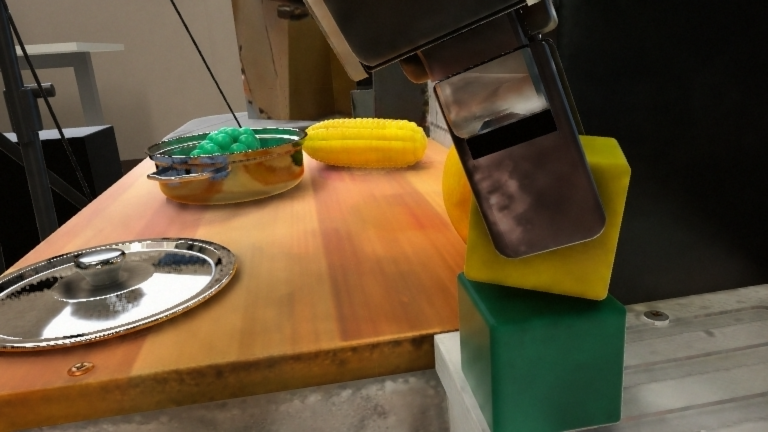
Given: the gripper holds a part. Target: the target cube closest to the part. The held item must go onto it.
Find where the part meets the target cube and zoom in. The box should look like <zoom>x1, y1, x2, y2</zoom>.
<zoom>380, 82, 730, 432</zoom>
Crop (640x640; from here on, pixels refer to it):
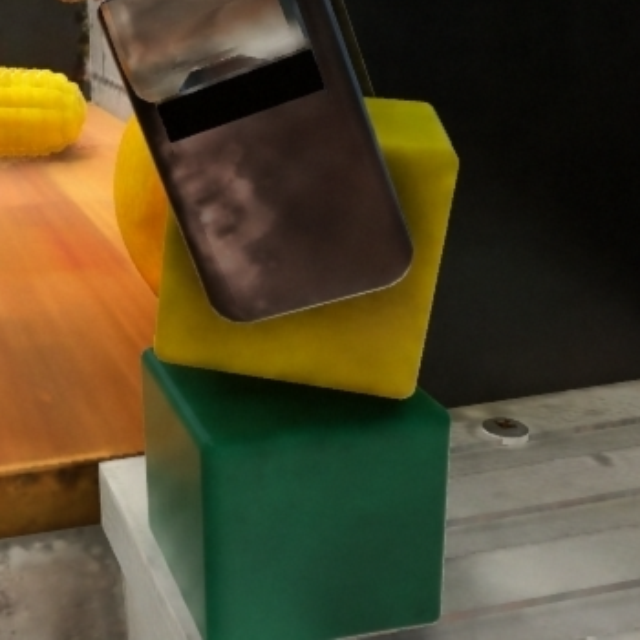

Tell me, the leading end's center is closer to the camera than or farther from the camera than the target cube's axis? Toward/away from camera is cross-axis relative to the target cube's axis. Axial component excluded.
farther

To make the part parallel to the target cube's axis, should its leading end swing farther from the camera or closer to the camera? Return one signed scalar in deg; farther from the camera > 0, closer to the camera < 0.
-1

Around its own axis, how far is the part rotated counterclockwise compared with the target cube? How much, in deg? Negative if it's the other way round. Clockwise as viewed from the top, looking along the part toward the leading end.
-24

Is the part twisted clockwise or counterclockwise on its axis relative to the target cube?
clockwise

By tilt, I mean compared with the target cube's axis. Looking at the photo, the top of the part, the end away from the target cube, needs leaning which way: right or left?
left

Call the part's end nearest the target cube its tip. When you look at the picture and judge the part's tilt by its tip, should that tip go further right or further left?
The tip should go further right.
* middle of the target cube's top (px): (282, 372)
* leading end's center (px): (282, 335)
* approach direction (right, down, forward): [0.06, 0.95, 0.30]
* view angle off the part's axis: 67 degrees
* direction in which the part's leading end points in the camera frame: [-0.03, 0.94, 0.33]
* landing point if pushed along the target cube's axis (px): (282, 356)
